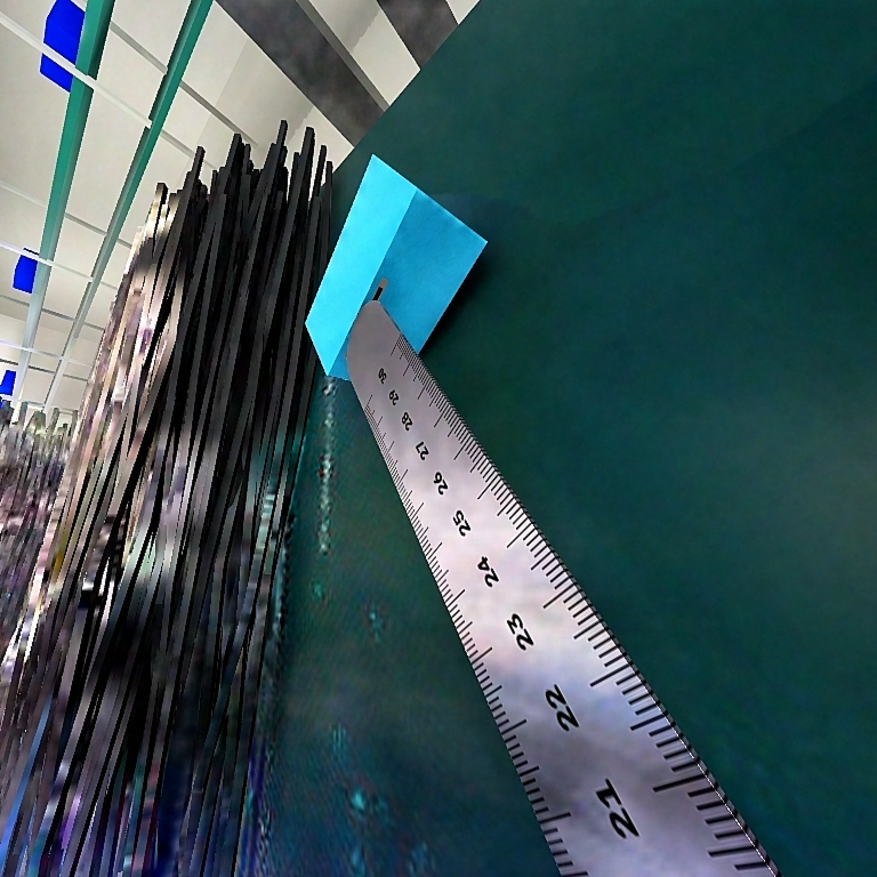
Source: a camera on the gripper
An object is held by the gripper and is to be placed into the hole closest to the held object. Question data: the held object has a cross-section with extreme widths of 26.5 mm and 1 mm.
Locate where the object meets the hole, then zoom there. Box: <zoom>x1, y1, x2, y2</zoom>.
<zoom>260, 180, 620, 540</zoom>
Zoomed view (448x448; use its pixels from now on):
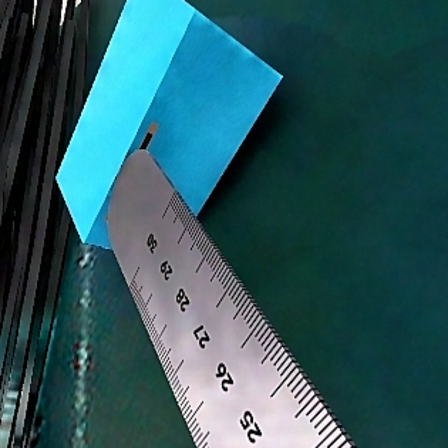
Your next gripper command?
Tilt the object's back end 5° away from the viewer, pivoting on its leading end. Turn it 3° clockwise, as seen from its back end. Move the object 3.5 mm to the right and 6.5 mm away from the viewer. Then guide it straight in.
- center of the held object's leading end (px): (117, 178)
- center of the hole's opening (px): (129, 175)
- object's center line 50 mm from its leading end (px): (179, 294)
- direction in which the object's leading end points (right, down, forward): [-0.40, -0.67, 0.62]
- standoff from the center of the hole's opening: 8.1 mm
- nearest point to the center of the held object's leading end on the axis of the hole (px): (138, 190)
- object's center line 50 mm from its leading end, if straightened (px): (189, 304)
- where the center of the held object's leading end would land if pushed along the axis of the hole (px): (109, 163)
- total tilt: 5°
